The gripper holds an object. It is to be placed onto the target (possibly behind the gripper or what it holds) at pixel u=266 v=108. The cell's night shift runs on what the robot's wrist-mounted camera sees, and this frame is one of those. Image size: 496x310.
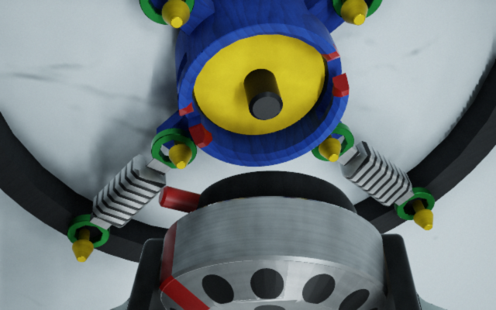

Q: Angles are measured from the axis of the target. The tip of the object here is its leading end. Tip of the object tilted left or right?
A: Right
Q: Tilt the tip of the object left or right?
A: Left
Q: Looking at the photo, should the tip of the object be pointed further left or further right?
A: It should be pointed further left.
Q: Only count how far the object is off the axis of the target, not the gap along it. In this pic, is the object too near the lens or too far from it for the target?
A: Too far
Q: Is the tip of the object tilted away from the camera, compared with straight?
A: No
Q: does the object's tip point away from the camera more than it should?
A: no
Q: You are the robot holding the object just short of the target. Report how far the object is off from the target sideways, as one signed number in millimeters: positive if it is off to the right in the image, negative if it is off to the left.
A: -5.6 mm
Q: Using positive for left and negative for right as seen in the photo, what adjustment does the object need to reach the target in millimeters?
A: -5.6 mm
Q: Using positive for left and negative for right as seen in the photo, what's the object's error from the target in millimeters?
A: +5.6 mm
